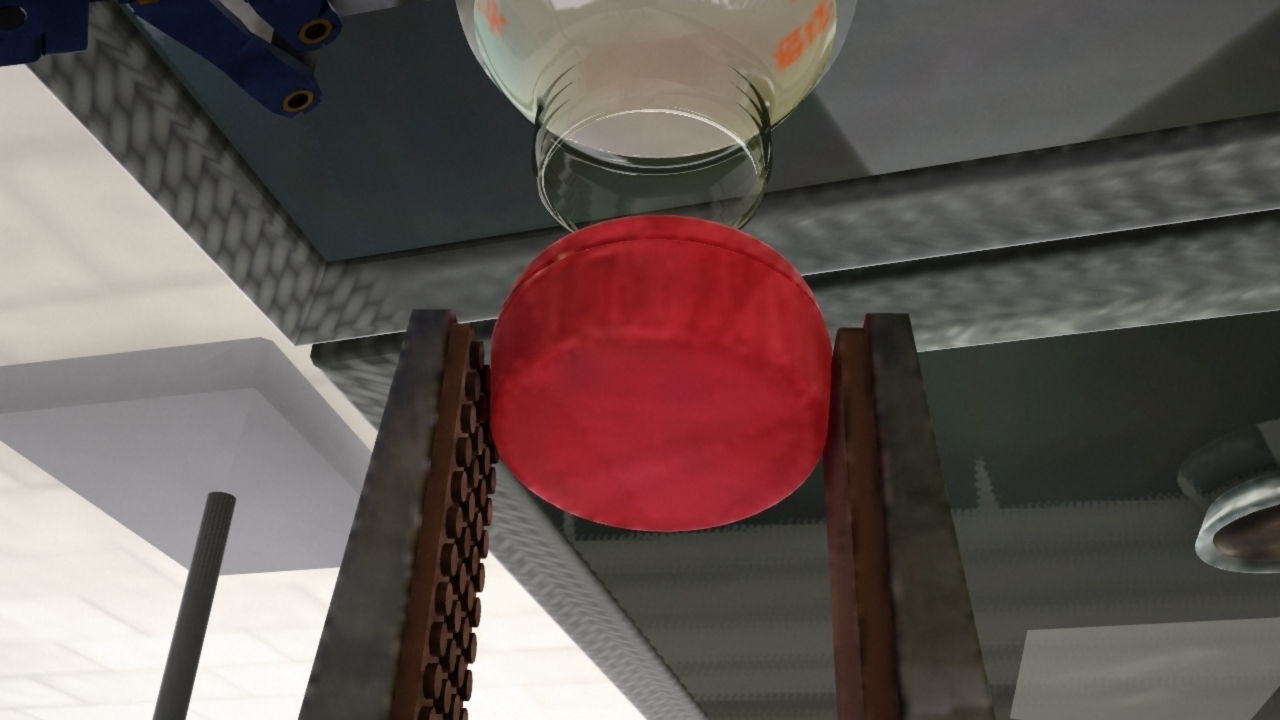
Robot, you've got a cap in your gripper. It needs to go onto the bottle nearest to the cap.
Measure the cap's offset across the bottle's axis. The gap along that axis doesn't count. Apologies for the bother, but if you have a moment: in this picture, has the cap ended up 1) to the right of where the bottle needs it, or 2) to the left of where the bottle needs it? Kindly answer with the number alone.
1

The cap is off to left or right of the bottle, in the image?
Right

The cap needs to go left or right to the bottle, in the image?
Left

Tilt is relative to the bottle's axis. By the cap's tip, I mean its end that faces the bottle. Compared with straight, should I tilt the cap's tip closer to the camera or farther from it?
Closer to the camera.

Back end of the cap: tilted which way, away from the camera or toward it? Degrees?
Toward the camera, 9.1°
